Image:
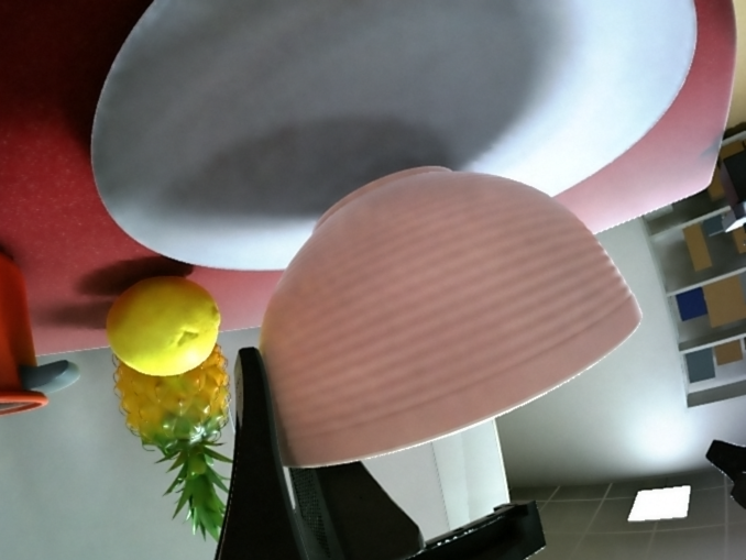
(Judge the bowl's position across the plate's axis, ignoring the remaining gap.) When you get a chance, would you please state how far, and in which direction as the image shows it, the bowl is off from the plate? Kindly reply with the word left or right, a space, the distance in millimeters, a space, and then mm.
left 20.4 mm

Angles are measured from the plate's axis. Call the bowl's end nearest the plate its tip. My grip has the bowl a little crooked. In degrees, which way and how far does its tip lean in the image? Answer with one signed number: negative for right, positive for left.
8°

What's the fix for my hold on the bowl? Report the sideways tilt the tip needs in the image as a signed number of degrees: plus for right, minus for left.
8°

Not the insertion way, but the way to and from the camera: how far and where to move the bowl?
16.9 mm closer to the camera
